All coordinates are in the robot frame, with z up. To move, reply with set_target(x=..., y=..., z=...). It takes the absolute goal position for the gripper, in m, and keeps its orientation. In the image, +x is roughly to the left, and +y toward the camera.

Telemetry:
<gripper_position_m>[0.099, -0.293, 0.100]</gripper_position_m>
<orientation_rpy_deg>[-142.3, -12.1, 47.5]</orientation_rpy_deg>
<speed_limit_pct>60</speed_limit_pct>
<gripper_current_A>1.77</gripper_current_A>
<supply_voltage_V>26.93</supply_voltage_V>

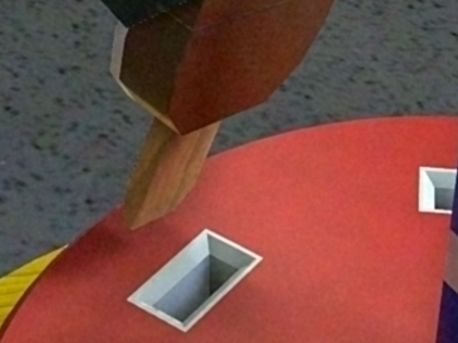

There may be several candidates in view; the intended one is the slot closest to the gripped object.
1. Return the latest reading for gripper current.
1.77 A
